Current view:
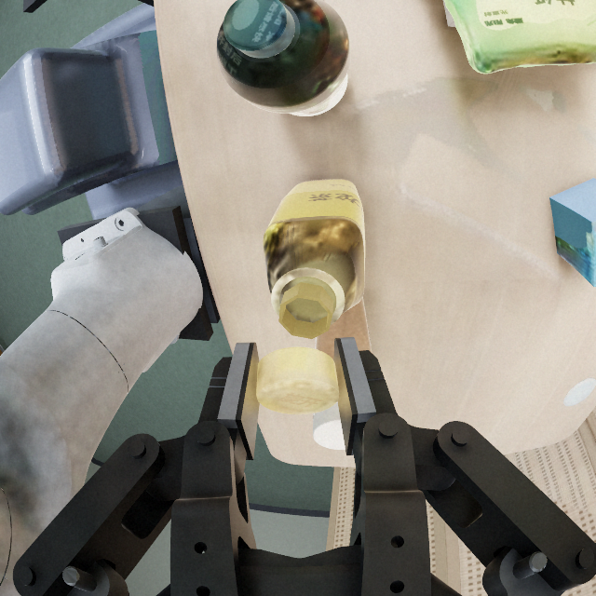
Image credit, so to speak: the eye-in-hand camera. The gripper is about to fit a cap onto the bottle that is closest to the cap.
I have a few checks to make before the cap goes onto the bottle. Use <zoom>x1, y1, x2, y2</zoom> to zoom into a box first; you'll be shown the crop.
<zoom>210, 240, 410, 440</zoom>
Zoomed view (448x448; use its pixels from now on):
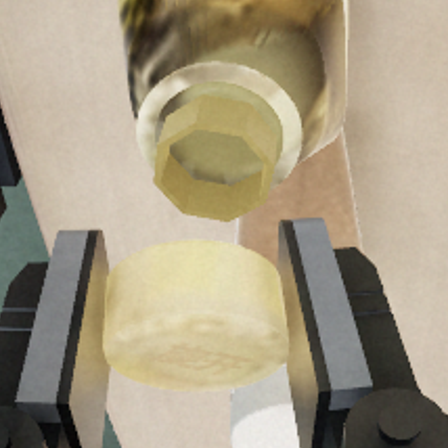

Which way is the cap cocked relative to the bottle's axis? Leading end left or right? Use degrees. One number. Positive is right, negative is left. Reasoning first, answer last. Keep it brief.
Leading end at (193, 285)
10 mm back along its center line: (193, 338)
If it were straight, that would be at (183, 330)
The difference has a component of 11.2 px right
At about 6.24 px/mm, that's 11.2 / 6.24 = 1.8 mm
Its tail end leans asin(1.8 / 10) = 10° that way, so its leading end points left
Answer: -10

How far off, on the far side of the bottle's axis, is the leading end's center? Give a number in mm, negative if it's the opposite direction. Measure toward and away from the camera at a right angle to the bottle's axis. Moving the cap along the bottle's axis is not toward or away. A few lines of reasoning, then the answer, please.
Leading end at (193, 285), bottle at (212, 175)
Gap along the axis ≈ 26.9 mm
Pushed straight on, it lands at (212, 188)
Its miss has a component of 12.8 px away from the camera
Scale that way ≈ 3.94 px/mm
Offset = 12.8 / 3.94 = 3.2 mm
Answer: 3.2

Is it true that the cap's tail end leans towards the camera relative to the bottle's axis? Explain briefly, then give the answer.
Leading end at (193, 285)
10 mm back along its center line: (193, 338)
If it were straight, that would be at (183, 330)
The difference has a component of 6.8 px away from the camera
At about 3.82 px/mm, that's 6.8 / 3.82 = 1.8 mm
Its tail end leans asin(1.8 / 10) = 10° that way, so its leading end points towards the camera
Answer: No
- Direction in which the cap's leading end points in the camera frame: [-0.01, -0.71, 0.70]
